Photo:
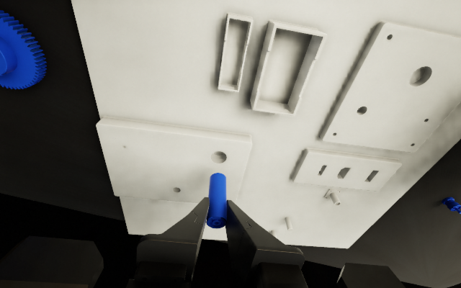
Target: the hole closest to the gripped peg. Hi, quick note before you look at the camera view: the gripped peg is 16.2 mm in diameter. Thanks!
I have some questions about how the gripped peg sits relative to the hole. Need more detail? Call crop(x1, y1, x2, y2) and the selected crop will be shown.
crop(160, 130, 270, 240)
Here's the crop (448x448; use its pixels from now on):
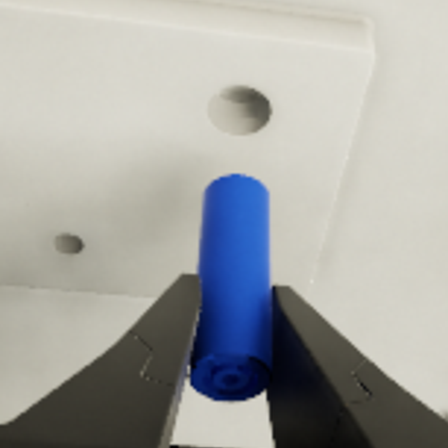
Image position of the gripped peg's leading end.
[236, 197]
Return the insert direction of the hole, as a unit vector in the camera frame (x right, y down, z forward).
[-0.02, -0.60, 0.80]
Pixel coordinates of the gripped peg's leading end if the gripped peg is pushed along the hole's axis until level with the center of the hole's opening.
[239, 128]
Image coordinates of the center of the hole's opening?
[238, 111]
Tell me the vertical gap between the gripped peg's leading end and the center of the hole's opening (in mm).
24.9 mm
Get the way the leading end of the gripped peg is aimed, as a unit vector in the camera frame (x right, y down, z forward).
[-0.03, -0.58, 0.81]
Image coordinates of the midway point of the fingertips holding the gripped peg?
[237, 293]
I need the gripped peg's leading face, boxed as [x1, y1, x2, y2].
[202, 172, 270, 220]
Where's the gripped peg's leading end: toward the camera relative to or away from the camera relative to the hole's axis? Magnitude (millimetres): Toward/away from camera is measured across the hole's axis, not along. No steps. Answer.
away, 5.7 mm
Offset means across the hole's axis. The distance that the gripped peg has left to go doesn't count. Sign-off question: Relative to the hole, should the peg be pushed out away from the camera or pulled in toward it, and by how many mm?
In toward the camera, 5.7 mm
